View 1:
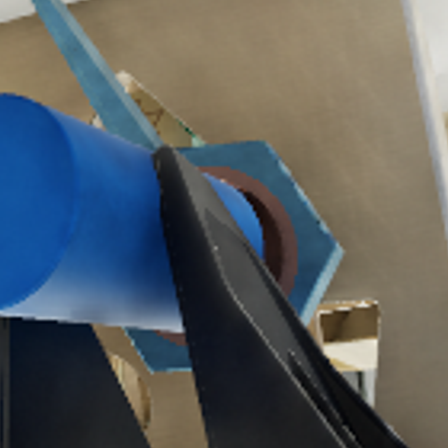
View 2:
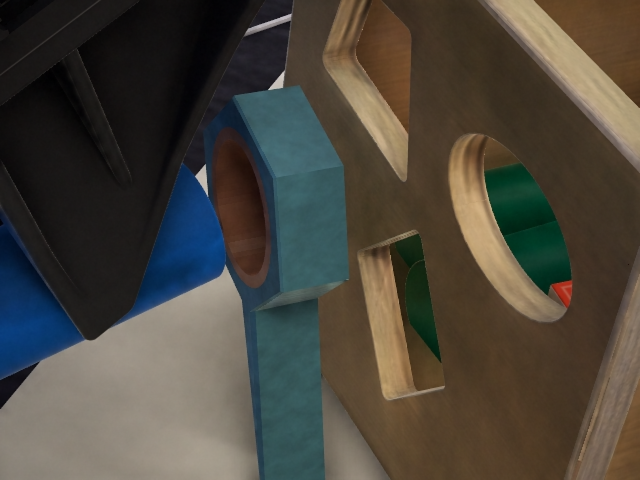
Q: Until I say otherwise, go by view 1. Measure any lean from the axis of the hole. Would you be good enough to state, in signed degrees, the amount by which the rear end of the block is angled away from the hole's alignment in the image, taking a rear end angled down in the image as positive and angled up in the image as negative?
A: -4°

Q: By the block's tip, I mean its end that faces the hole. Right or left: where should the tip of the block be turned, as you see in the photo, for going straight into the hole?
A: left
